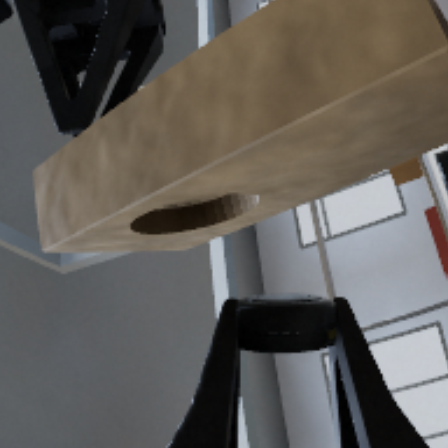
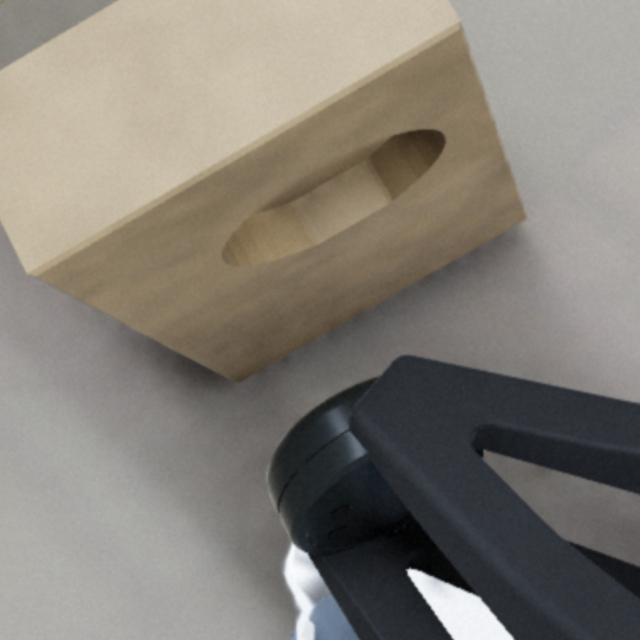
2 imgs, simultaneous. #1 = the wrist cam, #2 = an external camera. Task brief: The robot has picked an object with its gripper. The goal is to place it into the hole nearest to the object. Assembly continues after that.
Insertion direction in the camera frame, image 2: [-0.46, -0.84, 0.28]
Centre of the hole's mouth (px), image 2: (334, 200)
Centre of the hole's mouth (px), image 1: (195, 215)
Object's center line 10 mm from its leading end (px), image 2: (382, 479)
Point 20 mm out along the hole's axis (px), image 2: (405, 325)

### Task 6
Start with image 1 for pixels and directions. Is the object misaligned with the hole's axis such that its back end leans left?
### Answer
Yes
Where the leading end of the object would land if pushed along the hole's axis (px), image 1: (258, 204)

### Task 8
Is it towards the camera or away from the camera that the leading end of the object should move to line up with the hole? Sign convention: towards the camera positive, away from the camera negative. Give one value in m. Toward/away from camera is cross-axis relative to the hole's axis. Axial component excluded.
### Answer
0.005

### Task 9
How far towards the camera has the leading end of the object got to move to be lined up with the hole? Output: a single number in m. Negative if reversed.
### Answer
0.005

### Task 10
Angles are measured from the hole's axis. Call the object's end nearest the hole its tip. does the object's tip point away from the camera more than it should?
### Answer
no
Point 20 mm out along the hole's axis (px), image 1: (213, 289)
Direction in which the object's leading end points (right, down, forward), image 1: [-0.02, -0.97, 0.22]
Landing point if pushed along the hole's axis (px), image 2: (263, 264)

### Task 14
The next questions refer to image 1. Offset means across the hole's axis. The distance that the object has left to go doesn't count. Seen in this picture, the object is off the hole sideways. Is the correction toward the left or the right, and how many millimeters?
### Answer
Toward the left, 17 mm

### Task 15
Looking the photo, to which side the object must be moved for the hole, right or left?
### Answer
Left
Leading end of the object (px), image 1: (283, 295)
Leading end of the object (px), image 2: (349, 421)
